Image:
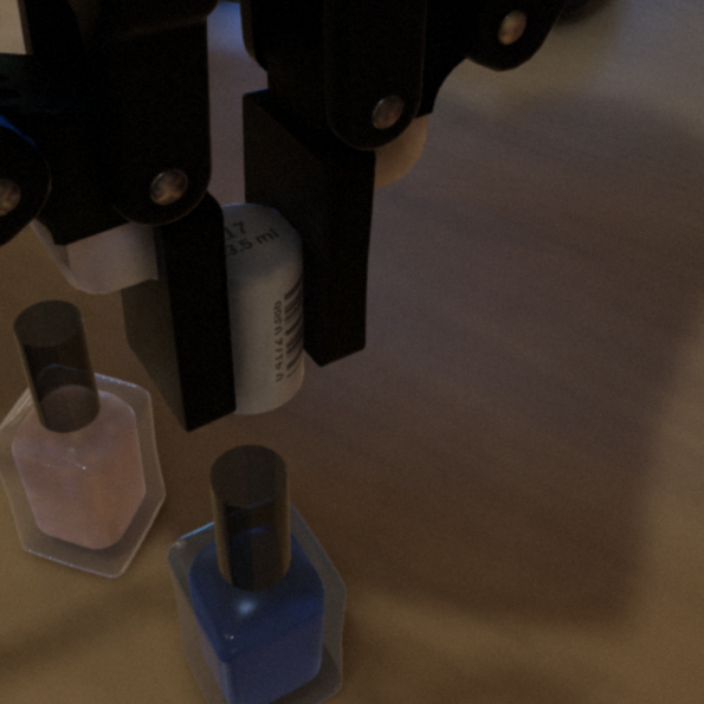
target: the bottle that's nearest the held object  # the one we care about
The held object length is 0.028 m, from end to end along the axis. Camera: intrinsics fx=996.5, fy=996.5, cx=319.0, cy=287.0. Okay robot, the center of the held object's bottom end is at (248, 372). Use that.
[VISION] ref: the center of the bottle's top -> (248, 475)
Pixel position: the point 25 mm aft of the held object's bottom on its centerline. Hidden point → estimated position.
(242, 252)
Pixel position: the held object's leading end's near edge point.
(251, 415)
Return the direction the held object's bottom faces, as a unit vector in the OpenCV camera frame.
[-0.01, 0.73, 0.68]
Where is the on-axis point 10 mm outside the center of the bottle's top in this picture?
(246, 436)
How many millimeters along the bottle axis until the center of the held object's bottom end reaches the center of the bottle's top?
19.6 mm
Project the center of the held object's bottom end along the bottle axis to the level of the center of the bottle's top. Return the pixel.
(253, 451)
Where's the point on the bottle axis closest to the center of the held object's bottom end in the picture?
(243, 396)
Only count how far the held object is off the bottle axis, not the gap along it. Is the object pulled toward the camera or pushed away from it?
pushed
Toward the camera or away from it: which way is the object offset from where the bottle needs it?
Away
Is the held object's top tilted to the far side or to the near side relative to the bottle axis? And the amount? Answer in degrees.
near side, 1.0°
